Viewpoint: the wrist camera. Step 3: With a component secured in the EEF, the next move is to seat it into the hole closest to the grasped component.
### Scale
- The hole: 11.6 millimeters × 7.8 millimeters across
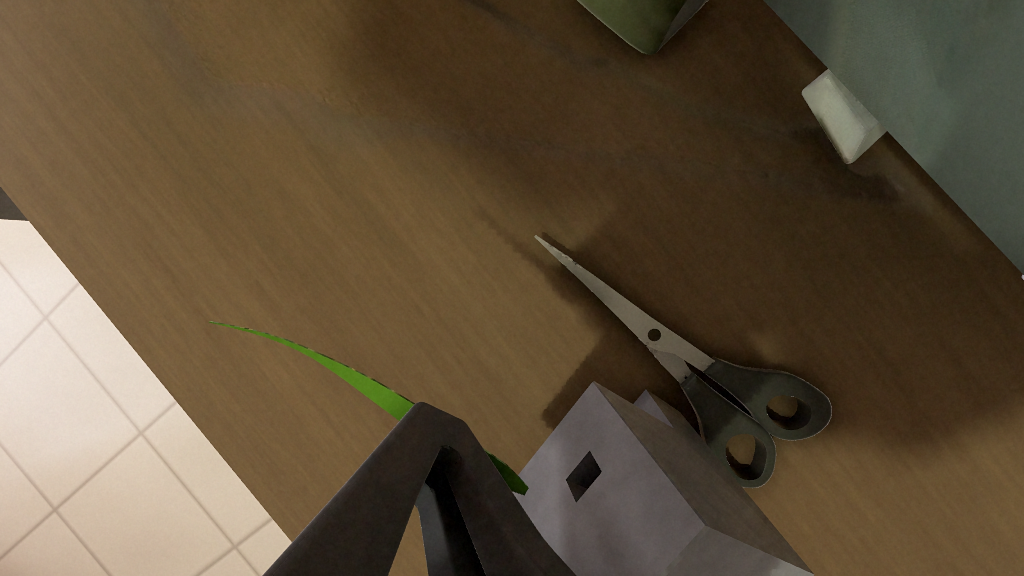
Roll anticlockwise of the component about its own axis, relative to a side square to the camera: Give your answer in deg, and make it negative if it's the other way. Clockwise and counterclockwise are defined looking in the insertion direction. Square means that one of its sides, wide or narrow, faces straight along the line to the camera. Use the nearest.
-13
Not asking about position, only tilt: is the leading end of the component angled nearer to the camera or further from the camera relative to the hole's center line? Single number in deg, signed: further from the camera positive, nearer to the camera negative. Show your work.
If it were straight, the component would be seen about 53° from end-on
It's seen about 67° from end-on
Its rear end leans 67 - 53 = 14° further from the camera, so its leading end points nearer to the camera
So: -14
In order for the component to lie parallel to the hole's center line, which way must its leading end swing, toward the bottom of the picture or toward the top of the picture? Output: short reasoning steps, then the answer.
Leading end at (525, 490)
50 mm back along its center line: (357, 384)
If it were straight, that would be at (336, 416)
The difference has a component of 37.6 px toward the top of the picture
At about 5.03 px/mm, that's 37.6 / 5.03 = 7.5 mm
Its rear end leans asin(7.5 / 50) = 9° that way, so its leading end points toward the bottom of the picture
So: up
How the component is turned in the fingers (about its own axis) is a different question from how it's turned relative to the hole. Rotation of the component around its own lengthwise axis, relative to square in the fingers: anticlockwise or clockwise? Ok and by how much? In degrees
anticlockwise, 23°
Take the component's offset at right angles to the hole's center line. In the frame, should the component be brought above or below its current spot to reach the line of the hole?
Above
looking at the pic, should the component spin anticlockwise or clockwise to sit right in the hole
clockwise
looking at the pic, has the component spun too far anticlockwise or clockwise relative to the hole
anticlockwise
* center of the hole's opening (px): (583, 475)
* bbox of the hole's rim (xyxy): [565, 450, 602, 502]
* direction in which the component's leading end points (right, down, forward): [0.82, 0.57, 0.09]
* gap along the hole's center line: 17.2 mm
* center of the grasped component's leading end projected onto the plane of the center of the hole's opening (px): (574, 508)
